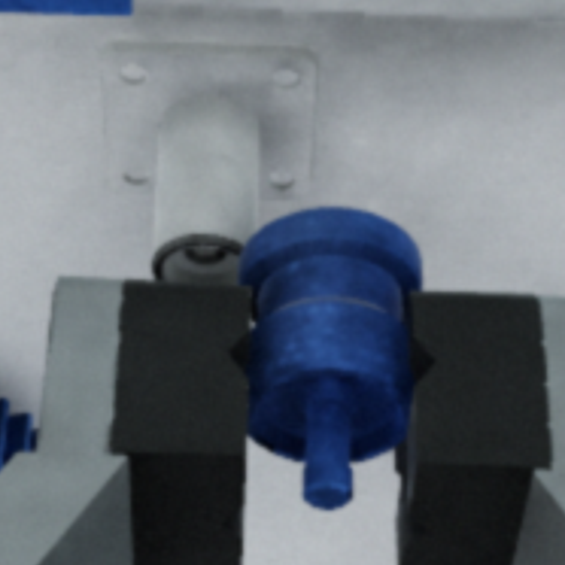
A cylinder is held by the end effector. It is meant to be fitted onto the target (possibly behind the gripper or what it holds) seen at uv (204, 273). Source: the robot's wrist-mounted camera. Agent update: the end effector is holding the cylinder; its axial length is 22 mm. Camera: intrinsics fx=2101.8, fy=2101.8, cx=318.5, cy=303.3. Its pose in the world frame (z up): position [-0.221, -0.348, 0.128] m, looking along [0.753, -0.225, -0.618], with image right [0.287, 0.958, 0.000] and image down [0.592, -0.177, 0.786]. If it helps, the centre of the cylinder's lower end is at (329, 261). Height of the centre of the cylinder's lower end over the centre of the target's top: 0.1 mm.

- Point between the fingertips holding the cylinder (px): (326, 321)
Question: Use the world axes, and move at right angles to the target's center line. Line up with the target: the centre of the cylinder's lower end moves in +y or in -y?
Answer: -y
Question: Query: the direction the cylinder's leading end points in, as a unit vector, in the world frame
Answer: [0.00, 0.00, -1.00]
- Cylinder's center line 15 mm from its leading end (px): (329, 418)
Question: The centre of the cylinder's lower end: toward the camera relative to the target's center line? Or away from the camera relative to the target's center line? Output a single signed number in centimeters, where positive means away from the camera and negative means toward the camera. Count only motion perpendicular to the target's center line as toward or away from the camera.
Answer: -0.19
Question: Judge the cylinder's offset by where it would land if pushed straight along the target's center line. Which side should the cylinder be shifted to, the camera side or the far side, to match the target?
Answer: The far side, 1.9 mm.
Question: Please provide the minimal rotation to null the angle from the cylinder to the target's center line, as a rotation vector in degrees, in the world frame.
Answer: [0, 0, 0]
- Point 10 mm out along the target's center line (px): (199, 375)
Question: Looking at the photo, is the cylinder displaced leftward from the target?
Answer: No
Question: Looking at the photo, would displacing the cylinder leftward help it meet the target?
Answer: Yes
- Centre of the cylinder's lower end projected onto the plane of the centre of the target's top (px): (329, 260)
